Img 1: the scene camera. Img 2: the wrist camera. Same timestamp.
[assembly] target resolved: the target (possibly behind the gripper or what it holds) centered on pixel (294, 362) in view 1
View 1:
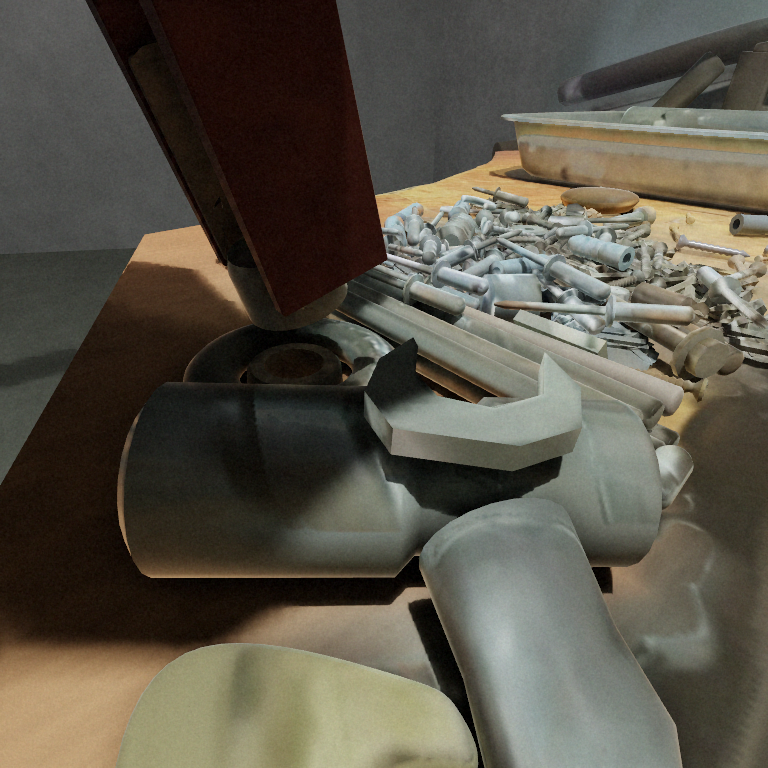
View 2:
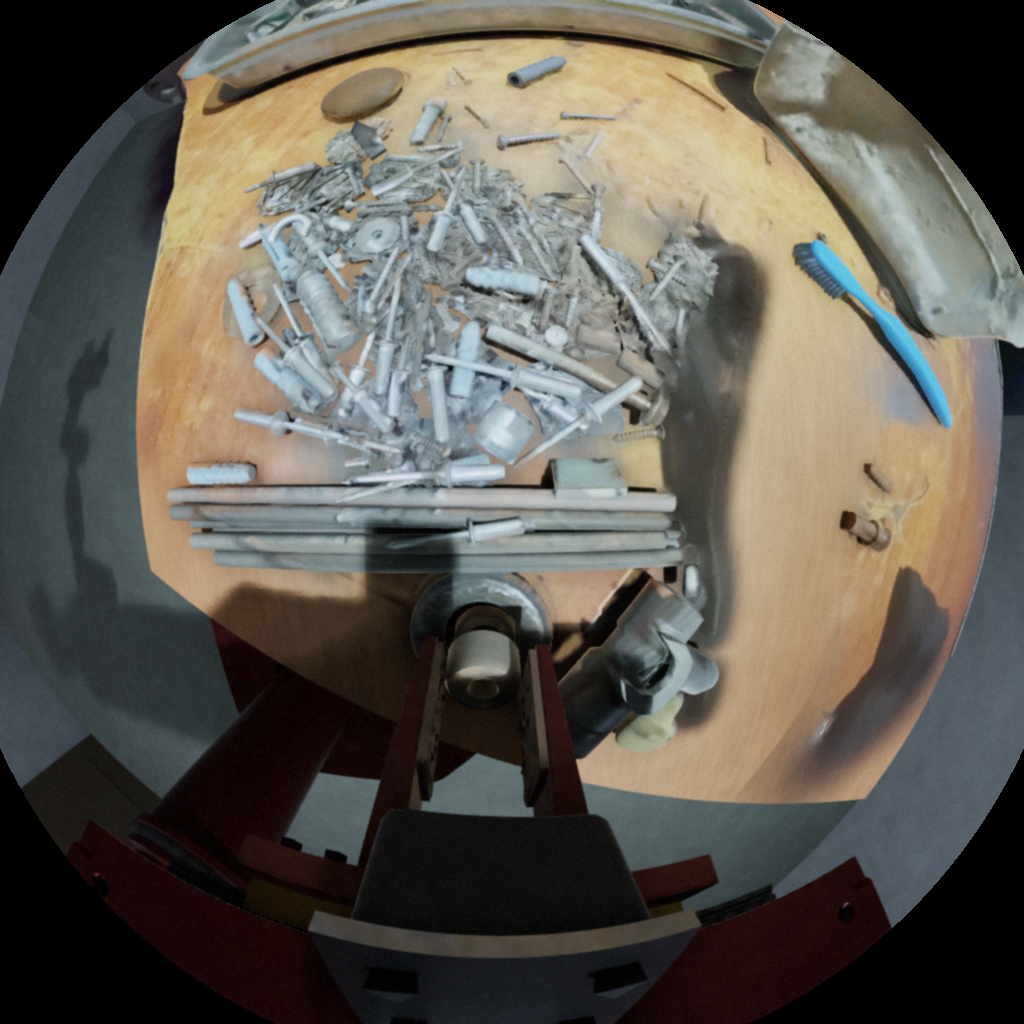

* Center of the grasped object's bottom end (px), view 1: (298, 299)
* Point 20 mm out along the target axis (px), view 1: (287, 281)
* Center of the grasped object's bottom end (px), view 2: (483, 656)
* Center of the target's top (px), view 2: (484, 642)
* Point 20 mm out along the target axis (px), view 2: (483, 670)
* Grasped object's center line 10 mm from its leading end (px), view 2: (483, 679)
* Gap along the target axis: 1.53 cm
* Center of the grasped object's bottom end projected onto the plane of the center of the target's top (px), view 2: (484, 636)
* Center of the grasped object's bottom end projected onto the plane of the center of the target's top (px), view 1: (302, 359)
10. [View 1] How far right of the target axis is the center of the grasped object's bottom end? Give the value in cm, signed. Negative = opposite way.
0.20
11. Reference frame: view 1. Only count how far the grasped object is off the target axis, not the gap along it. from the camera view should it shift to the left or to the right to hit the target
to the left
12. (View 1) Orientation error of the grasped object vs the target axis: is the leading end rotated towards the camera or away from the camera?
Away
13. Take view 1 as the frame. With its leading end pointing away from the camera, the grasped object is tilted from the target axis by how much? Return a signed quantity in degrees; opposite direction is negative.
8.4
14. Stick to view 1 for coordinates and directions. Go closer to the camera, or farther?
Closer.
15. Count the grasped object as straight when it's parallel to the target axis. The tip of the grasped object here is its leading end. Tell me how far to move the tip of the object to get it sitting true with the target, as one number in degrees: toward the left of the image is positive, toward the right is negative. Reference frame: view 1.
14.5°
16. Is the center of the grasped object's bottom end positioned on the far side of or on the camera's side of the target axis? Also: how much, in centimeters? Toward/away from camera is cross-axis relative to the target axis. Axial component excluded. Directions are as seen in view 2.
Camera's side, 0.23 cm
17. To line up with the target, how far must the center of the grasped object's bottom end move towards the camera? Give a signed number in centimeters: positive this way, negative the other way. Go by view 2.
-0.23
